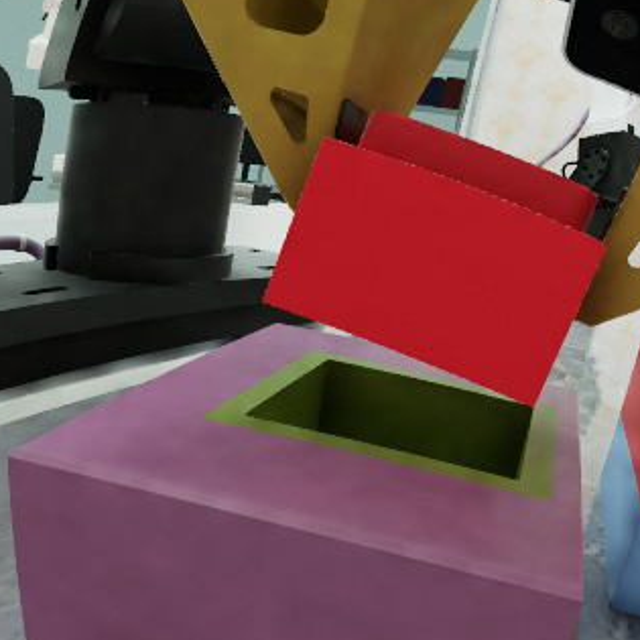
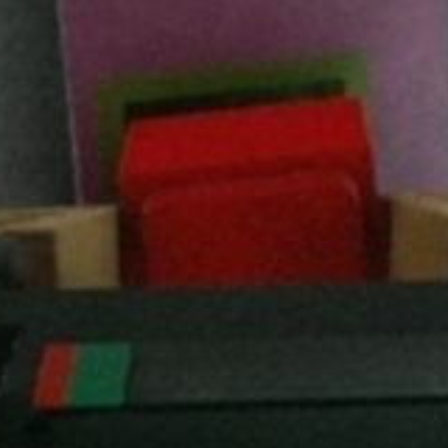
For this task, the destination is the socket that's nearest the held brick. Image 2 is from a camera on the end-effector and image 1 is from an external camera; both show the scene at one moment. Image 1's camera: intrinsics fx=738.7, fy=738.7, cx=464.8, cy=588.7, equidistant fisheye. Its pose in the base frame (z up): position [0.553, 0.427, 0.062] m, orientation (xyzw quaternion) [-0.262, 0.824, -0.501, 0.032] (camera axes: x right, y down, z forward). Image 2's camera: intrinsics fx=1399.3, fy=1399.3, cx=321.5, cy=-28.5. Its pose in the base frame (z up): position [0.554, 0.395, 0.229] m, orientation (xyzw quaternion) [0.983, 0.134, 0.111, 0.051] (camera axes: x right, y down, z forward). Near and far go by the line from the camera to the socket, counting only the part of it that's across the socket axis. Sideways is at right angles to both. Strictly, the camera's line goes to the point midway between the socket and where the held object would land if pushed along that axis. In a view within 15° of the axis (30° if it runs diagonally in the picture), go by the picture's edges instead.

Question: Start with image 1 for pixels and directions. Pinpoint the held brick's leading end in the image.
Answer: (415, 338)

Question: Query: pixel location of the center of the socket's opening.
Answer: (407, 408)

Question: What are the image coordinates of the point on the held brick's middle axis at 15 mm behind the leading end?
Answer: (460, 229)

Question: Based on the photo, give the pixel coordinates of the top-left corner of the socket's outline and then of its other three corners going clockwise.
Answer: (243, 415), (328, 359), (534, 407), (519, 481)

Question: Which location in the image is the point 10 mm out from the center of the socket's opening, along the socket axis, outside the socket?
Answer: (422, 334)

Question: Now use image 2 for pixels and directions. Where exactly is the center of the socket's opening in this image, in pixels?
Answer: (243, 198)

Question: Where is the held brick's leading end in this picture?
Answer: (258, 215)

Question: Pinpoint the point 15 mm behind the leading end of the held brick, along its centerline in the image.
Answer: (259, 263)

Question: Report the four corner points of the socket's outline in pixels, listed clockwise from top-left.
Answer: (122, 103), (344, 77), (358, 288), (142, 320)

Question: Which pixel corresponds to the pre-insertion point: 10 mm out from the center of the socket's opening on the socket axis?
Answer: (254, 219)

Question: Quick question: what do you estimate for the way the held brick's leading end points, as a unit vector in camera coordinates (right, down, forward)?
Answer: [-0.05, -0.24, 0.97]

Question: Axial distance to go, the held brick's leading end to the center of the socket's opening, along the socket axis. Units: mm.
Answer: 9.3 mm

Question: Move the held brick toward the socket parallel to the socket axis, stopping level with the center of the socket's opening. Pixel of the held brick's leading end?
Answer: (248, 196)

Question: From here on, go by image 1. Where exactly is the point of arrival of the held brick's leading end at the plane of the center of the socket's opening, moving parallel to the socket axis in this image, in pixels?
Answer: (401, 407)

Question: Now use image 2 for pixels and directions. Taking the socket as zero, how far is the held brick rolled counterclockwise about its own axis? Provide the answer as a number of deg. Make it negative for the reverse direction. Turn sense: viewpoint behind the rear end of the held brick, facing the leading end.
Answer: 3

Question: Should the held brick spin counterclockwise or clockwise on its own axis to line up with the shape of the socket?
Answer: clockwise

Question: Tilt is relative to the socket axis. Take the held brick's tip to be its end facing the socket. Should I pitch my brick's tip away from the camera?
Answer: Yes.

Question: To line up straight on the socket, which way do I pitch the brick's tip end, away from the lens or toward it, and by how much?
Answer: Away from the lens, 2°

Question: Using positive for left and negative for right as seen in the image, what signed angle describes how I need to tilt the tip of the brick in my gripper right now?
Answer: 11°

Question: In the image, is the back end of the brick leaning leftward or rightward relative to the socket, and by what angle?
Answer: Leftward, 11°

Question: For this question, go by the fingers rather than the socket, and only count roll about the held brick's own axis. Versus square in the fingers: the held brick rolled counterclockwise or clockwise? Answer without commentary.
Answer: counterclockwise

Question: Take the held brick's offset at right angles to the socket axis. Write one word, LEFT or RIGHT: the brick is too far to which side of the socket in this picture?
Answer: RIGHT

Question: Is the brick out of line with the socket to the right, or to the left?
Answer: right
